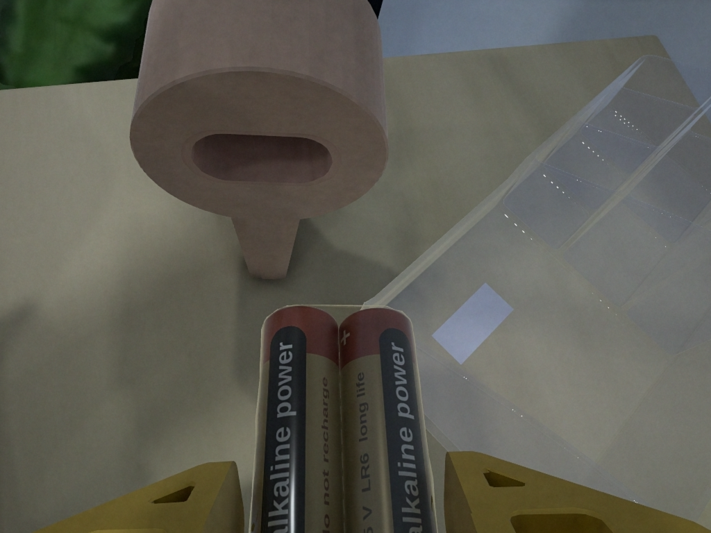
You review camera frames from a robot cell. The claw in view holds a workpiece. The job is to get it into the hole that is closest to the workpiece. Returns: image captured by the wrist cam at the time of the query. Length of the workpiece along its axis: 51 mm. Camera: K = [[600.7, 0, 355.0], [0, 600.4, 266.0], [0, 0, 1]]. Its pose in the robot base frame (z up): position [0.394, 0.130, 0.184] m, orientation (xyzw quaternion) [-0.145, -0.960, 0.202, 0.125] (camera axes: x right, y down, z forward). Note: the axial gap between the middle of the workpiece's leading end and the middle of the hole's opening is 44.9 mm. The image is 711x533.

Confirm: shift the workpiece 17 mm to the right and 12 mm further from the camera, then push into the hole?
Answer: No. That move goes the wrong way. Swing the workpiece's rear end 13° further from the camera, pivoting on its leading end. Move the workpiece 17 mm to the left and 12 mm further from the camera. Then guide it straight in.
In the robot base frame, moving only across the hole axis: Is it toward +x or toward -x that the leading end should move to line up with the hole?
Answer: +x
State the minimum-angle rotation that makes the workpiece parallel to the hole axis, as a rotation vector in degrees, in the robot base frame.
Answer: [-12, 4, 2]
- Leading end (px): (339, 319)
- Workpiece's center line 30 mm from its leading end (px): (343, 477)
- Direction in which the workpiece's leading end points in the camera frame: [-0.04, -0.78, 0.62]
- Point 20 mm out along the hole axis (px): (259, 234)
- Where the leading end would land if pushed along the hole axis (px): (335, 130)
